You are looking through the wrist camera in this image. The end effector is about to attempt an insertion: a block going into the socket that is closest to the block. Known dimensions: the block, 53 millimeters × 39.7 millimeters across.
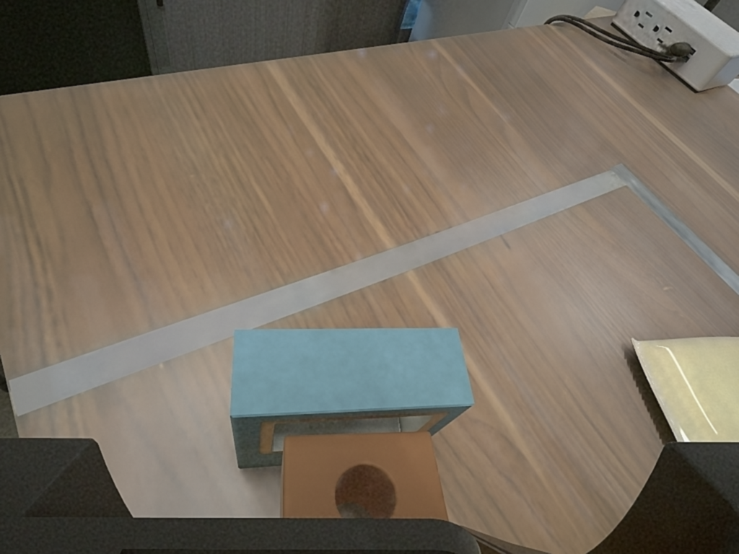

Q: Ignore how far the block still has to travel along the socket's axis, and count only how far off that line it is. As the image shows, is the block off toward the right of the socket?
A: Yes
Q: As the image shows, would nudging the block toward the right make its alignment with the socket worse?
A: Yes
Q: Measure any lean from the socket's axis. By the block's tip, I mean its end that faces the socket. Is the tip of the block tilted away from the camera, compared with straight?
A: Yes
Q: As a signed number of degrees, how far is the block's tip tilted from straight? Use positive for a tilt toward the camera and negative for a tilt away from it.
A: -11.6°
